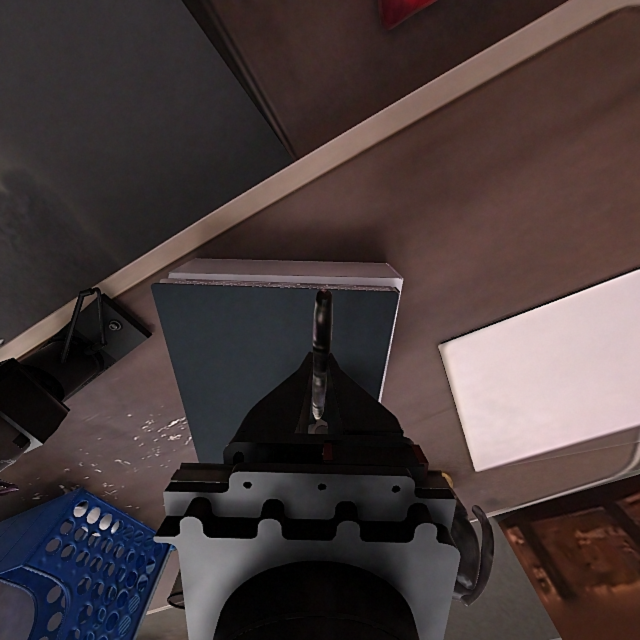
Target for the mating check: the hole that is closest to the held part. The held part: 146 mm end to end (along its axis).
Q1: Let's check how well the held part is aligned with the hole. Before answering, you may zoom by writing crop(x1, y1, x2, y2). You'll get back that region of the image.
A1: crop(260, 390, 360, 490)
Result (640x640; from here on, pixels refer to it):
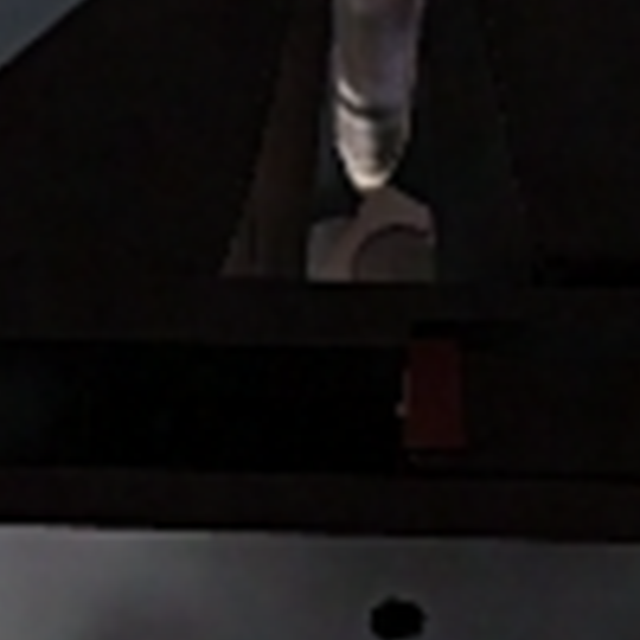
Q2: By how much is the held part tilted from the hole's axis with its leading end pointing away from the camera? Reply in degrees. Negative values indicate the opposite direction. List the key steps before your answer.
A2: Leading end at (368, 181)
30 mm back along its center line: (374, 84)
If it were straight, that would be at (374, 66)
The difference has a component of 18.0 px towards the camera
At about 7.17 px/mm, that's 18.0 / 7.17 = 2.5 mm
Its back end leans asin(2.5 / 30) = 5° that way, so its leading end points away from the camera
Answer: 5
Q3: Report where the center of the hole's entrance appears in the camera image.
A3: (401, 274)
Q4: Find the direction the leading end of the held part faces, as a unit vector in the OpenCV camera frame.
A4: [-0.03, 0.69, 0.73]
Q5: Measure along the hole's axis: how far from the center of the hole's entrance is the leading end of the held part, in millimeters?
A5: 32.2 mm
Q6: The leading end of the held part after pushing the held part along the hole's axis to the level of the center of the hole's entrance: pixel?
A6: (363, 283)
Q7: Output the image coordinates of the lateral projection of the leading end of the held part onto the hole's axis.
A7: (410, 172)
